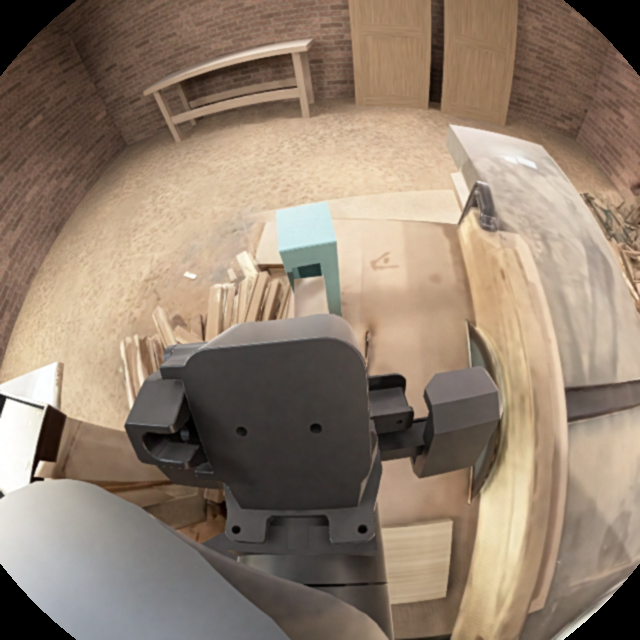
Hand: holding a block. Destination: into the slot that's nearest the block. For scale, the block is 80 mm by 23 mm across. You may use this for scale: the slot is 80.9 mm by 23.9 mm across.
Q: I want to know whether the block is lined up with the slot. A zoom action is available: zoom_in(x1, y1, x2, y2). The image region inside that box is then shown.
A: zoom_in(250, 210, 390, 350)
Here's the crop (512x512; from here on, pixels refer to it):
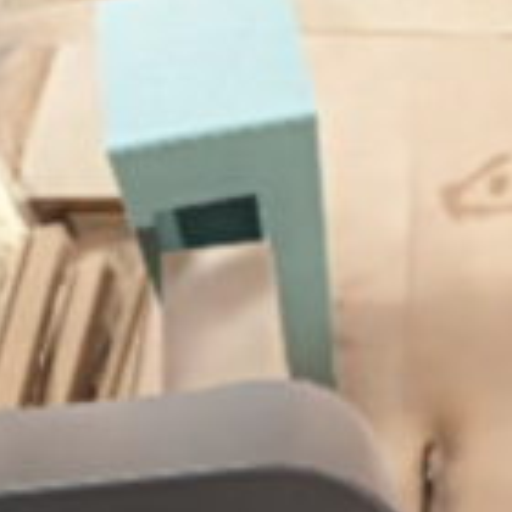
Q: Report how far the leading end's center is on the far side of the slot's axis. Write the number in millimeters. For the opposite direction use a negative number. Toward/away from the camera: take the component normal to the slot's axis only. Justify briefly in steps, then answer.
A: Leading end at (238, 361), slot at (226, 298)
Gap along the axis ≈ 21.7 mm
Pushed straight in, it lands at (227, 287)
Its miss has a component of 11.1 px to the near side
Scale that way ≈ 2.15 px/mm
Offset = 11.1 / 2.15 = 5.2 mm
=> -5.2
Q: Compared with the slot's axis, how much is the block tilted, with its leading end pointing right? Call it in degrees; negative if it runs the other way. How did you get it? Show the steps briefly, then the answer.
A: Leading end at (238, 361)
10 mm back along its center line: (240, 394)
If it were straight, that would be at (243, 397)
The difference has a component of 3.0 px left
At about 4.24 px/mm, that's 3.0 / 4.24 = 0.7 mm
Its rear end leans asin(0.7 / 10) = 4° that way, so its leading end points right
=> 4
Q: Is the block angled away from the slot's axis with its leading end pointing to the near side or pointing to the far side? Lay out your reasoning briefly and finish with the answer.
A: If it were straight, the block would be seen about 61° from end-on
It's seen about 52° from end-on
Its rear end leans 61 - 52 = 9° to the near side, so its leading end points to the far side
=> Far side
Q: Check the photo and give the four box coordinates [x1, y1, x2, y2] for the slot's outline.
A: [151, 193, 284, 378]
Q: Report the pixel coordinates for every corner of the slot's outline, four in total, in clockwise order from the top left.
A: (151, 212), (257, 193), (284, 364), (204, 378)
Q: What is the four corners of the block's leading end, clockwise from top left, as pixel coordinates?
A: (162, 253), (270, 240), (297, 445), (213, 454)
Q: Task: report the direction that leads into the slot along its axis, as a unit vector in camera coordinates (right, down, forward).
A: [-0.14, -0.88, 0.45]
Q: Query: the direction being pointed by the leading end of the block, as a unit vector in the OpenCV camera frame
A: [-0.06, -0.81, 0.58]
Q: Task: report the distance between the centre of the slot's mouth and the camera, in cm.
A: 26.0 cm
